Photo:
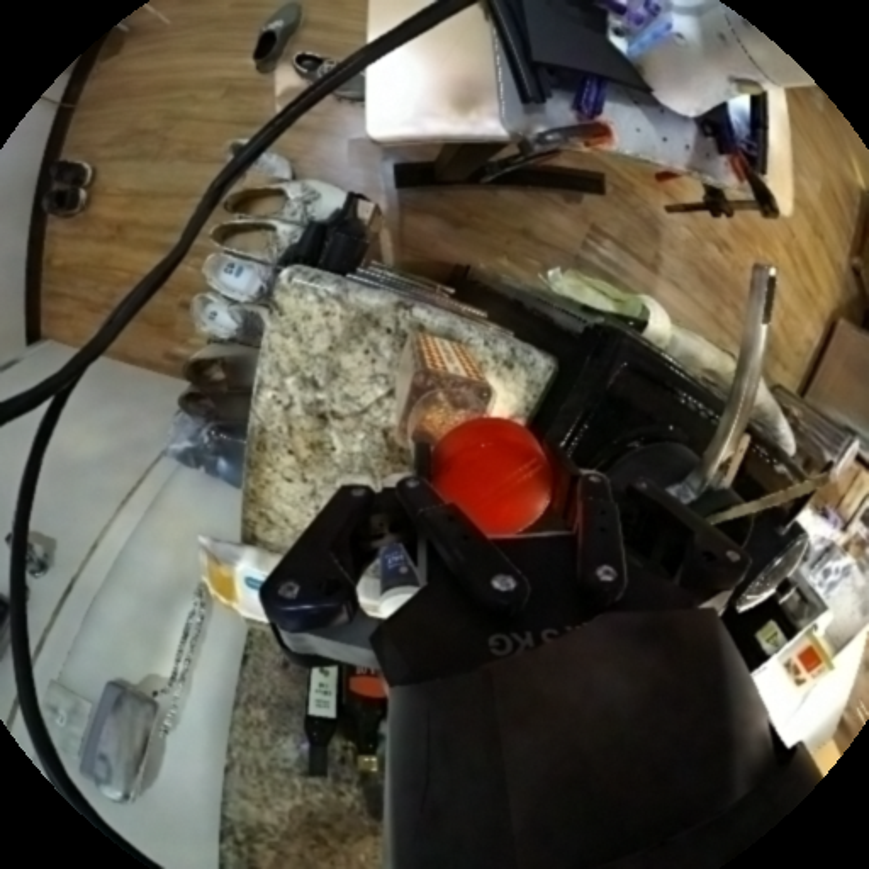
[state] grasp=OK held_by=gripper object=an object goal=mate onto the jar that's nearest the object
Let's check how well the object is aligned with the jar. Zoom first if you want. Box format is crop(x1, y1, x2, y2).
crop(380, 330, 580, 530)
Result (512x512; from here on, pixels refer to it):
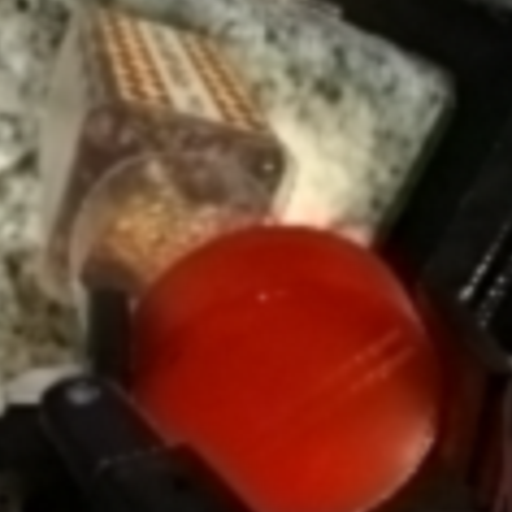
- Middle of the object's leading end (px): [269, 359]
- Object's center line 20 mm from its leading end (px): [288, 422]
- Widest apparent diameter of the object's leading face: 297 px
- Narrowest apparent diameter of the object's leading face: 246 px
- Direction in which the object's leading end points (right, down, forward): [-0.04, -0.45, 0.89]
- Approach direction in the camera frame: [-0.11, -0.50, 0.86]
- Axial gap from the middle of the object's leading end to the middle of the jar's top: 36.9 mm
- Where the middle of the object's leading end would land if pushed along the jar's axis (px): [231, 263]
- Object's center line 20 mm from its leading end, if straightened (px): [295, 426]
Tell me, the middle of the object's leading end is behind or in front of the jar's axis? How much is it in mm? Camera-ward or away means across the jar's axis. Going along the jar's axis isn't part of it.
In front, 4.1 mm
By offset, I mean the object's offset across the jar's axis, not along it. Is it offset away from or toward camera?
Toward
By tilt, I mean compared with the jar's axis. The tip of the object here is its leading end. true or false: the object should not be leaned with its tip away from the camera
true
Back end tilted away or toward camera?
toward
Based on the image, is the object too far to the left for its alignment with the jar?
No
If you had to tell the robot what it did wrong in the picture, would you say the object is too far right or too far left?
I'd say it's too far right.
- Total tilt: 5°
